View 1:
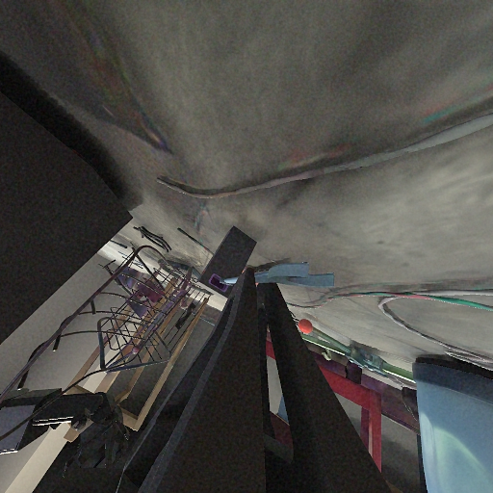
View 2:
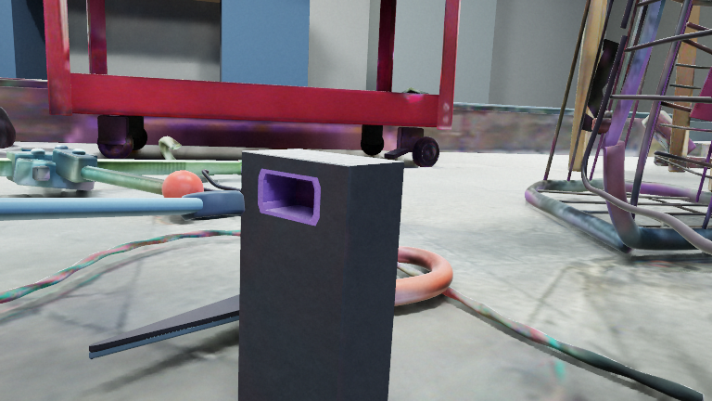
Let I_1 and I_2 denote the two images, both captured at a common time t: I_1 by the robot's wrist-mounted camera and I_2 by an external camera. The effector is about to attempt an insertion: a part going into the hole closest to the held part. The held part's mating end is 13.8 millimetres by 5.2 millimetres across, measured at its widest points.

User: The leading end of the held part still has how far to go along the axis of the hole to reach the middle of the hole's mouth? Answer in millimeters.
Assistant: 14.8 mm
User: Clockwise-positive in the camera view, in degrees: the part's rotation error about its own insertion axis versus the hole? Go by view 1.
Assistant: -16°
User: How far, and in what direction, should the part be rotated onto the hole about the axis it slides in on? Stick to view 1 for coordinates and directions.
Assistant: 16 degrees clockwise
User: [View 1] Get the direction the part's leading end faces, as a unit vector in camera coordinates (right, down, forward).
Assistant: [-0.34, 0.23, 0.91]
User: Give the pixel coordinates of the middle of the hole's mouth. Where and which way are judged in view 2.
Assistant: (287, 196)
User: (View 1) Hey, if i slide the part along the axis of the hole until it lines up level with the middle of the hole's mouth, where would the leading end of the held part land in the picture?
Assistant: (221, 282)
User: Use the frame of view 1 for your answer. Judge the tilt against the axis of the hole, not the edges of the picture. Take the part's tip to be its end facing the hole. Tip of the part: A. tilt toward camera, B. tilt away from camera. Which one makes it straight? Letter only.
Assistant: A
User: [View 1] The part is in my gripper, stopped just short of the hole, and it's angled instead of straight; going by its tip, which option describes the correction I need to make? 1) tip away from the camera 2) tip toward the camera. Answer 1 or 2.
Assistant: 2
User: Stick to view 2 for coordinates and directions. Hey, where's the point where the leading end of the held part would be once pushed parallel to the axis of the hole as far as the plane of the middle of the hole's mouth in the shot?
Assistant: (282, 199)
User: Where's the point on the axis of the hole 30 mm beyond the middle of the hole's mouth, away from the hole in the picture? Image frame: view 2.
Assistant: (182, 209)
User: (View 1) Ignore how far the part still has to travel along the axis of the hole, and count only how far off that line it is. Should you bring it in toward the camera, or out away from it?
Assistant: In toward the camera
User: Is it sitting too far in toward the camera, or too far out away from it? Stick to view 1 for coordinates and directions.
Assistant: Too far out away from it
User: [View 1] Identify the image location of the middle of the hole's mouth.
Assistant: (219, 282)
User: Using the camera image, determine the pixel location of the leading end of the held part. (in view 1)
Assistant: (225, 281)
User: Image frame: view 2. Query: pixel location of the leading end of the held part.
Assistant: (236, 205)
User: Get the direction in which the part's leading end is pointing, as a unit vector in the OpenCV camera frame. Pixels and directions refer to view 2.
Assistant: [0.57, -0.01, 0.82]
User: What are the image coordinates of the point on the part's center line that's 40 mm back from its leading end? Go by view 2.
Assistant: (55, 208)
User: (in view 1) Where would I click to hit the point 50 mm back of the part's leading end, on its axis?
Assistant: (240, 280)
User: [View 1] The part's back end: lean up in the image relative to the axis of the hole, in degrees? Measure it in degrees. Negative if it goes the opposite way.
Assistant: -2
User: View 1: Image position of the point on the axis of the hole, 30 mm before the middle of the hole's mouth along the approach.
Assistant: (228, 280)
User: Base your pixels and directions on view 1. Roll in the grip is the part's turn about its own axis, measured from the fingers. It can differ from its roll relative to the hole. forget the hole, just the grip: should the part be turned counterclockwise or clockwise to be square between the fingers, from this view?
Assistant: clockwise
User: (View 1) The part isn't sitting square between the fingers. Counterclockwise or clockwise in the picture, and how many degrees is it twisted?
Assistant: Counterclockwise, 5°
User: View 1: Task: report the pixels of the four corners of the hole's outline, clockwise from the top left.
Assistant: (214, 274), (228, 283), (224, 291), (209, 282)
